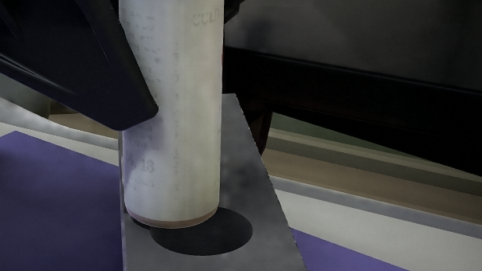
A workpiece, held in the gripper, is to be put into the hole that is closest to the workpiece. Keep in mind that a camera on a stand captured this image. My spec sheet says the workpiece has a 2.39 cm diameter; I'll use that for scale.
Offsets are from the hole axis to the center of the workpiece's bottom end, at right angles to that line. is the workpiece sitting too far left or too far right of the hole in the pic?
too far left
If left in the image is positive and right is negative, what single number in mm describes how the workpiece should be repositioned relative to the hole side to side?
-7.3 mm
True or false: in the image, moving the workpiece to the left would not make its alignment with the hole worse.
False
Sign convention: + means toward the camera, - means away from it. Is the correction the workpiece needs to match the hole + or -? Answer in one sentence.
The correction is +.
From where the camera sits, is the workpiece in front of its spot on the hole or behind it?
behind
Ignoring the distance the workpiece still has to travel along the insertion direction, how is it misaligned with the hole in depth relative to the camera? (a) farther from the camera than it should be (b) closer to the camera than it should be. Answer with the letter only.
a
